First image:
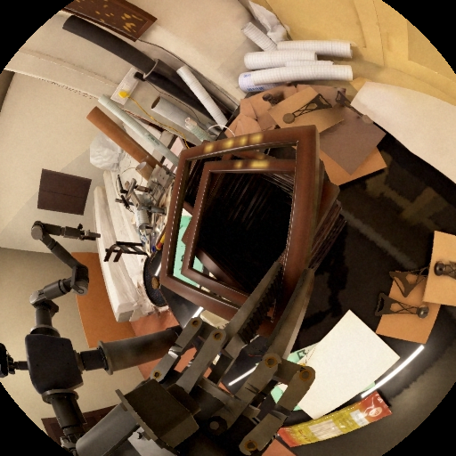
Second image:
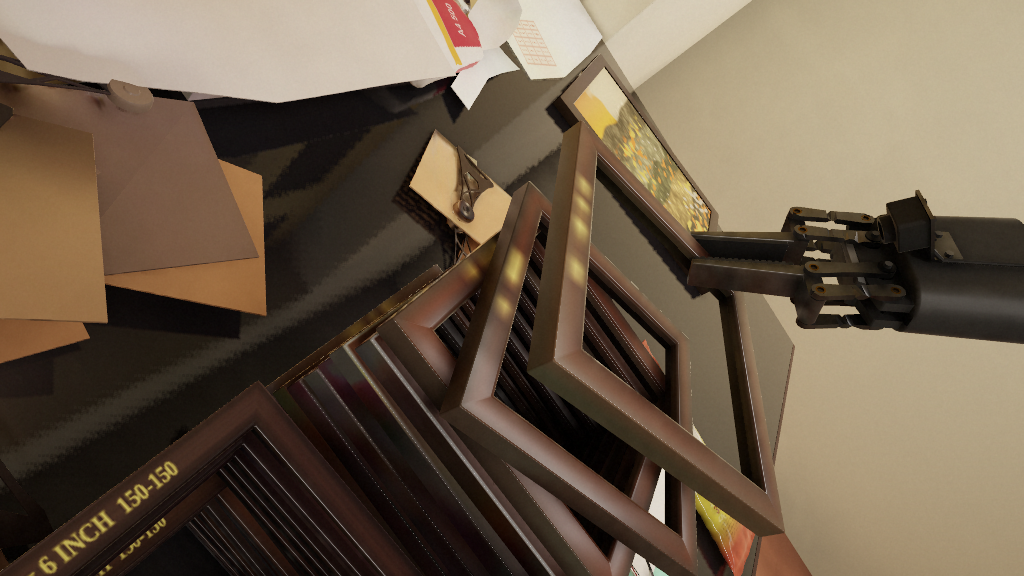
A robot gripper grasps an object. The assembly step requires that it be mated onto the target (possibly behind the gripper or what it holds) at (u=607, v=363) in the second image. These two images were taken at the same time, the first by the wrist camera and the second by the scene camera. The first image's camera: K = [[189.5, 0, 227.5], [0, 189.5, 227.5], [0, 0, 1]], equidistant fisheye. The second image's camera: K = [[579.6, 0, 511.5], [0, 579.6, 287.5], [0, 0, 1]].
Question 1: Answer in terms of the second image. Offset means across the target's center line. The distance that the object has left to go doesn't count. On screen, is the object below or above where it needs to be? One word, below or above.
above
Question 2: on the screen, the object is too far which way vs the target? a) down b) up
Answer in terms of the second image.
b
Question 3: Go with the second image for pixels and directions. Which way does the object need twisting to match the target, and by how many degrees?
Clockwise, 4°
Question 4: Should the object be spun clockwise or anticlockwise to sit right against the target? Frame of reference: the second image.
clockwise
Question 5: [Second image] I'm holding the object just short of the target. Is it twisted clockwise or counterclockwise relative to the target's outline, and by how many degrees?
Counterclockwise, 4 degrees.
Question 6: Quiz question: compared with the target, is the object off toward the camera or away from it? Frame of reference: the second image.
Away from it
